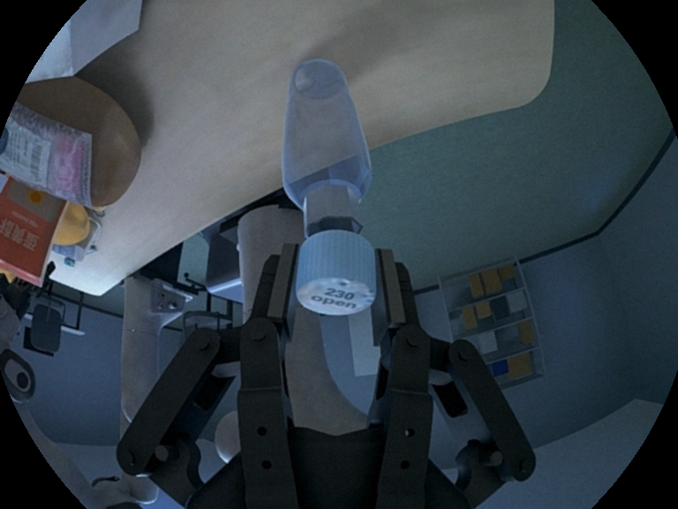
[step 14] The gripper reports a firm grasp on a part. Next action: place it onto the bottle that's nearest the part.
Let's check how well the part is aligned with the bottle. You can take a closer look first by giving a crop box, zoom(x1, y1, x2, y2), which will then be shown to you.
zoom(280, 180, 420, 320)
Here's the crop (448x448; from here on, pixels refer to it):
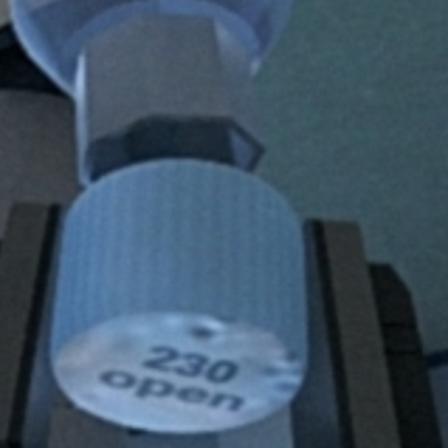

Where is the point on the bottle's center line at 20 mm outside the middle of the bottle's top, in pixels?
[185, 291]

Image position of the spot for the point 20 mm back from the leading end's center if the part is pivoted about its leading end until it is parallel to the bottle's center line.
[198, 377]

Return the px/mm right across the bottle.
6.7

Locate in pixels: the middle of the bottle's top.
[171, 166]

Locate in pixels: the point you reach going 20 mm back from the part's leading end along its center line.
[178, 364]

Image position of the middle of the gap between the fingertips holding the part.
[181, 287]

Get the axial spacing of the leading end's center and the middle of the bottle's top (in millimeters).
12.7 mm

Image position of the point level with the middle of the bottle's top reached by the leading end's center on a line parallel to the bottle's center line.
[173, 163]

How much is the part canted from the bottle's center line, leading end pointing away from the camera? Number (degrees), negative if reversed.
+14

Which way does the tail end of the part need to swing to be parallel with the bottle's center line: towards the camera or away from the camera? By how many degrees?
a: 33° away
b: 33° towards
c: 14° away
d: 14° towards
c

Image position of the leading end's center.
[182, 240]

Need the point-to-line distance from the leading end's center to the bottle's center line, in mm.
0.7 mm
